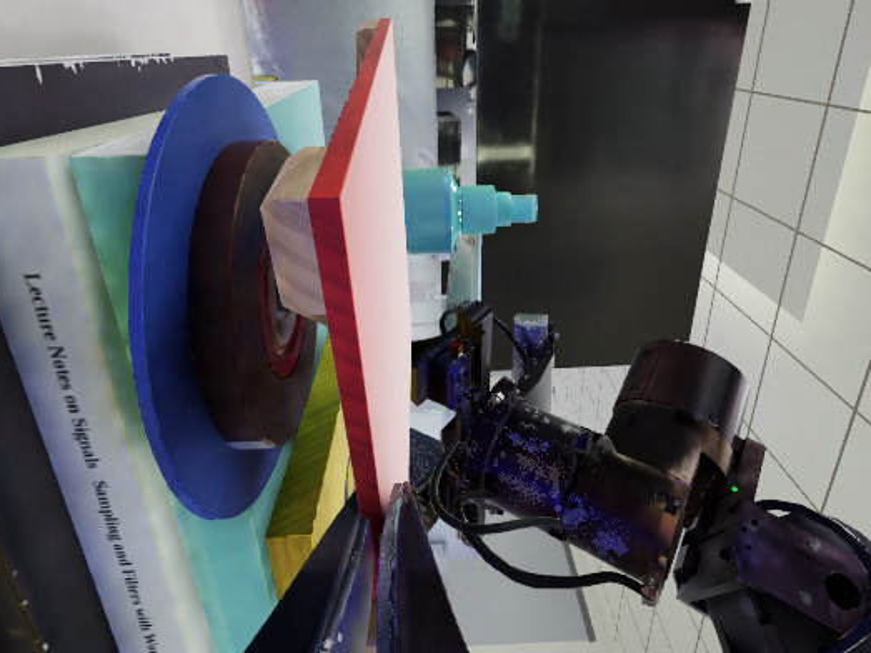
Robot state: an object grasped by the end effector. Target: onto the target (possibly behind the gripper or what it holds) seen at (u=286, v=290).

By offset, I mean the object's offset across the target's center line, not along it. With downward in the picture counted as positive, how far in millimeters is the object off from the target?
+4.9 mm
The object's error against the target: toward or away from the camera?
Toward
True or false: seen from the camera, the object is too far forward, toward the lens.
True
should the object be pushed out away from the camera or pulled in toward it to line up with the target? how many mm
pushed out away from the camera, 19.6 mm
